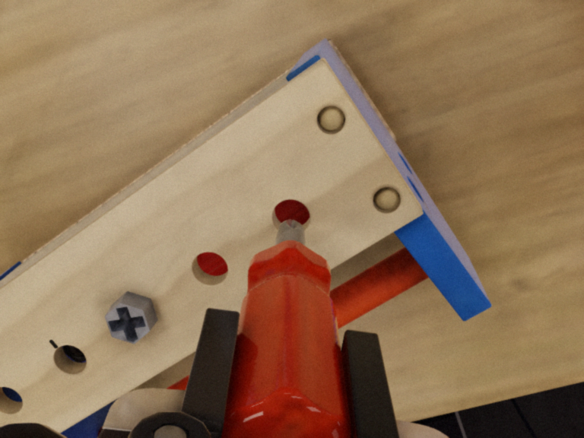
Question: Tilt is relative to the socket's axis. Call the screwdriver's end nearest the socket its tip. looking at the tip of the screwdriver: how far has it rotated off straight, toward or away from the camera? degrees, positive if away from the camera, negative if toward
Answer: +3°
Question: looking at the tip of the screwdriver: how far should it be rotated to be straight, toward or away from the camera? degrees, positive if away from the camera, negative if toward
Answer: -3°
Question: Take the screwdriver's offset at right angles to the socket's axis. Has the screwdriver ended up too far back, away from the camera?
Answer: No
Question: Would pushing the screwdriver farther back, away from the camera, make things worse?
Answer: No
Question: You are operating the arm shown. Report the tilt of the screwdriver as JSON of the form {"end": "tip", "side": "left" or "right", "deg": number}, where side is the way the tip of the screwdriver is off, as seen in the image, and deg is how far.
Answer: {"end": "tip", "side": "left", "deg": 4}
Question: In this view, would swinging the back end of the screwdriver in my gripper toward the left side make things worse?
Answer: No
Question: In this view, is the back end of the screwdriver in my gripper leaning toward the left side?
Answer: No
